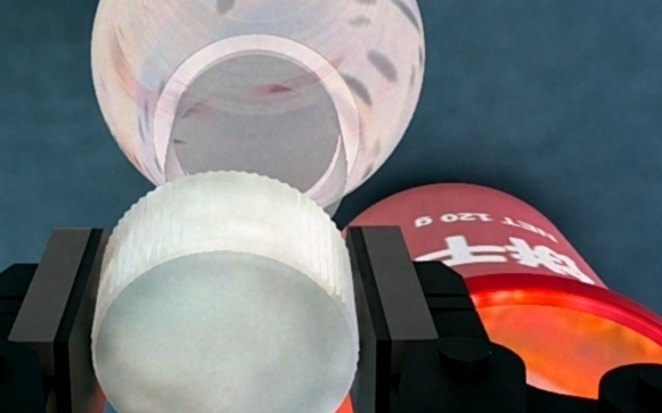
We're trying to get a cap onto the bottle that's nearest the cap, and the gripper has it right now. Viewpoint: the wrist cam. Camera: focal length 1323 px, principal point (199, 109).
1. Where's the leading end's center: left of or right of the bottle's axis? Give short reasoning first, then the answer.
Leading end at (226, 277), bottle at (256, 136)
Gap along the axis ≈ 34.1 mm
Pushed straight on, it lands at (231, 191)
Its miss has a component of 22.0 px left
Scale that way ≈ 6.45 px/mm
Offset = 22.0 / 6.45 = 3.4 mm
=> left

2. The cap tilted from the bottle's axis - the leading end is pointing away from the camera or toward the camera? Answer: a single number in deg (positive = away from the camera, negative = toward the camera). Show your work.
If it were straight, the cap would be seen about 23° from end-on
It's seen about 34° from end-on
Its tail end leans 34 - 23 = 11° away from the camera, so its leading end points toward the camera
=> -11

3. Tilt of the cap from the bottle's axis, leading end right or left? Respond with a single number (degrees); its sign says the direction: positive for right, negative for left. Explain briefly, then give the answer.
Leading end at (226, 277)
10 mm back along its center line: (225, 322)
If it were straight, that would be at (224, 309)
The difference has a component of 1.4 px right
At about 8.04 px/mm, that's 1.4 / 8.04 = 0.2 mm
Its tail end leans asin(0.2 / 10) = 1° that way, so its leading end points left
=> -1

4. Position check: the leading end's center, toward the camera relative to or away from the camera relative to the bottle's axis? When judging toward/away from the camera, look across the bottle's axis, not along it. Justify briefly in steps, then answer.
Leading end at (226, 277), bottle at (256, 136)
Gap along the axis ≈ 34.1 mm
Pushed straight on, it lands at (231, 191)
Its miss has a component of 55.7 px away from the camera
Scale that way ≈ 6.12 px/mm
Offset = 55.7 / 6.12 = 9.1 mm
=> away
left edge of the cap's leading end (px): (101, 273)
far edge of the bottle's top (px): (251, 234)
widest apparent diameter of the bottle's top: 209 px
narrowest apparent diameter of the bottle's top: 197 px
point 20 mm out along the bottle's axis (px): (255, 178)
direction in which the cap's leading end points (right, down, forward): [0.03, -0.45, 0.89]
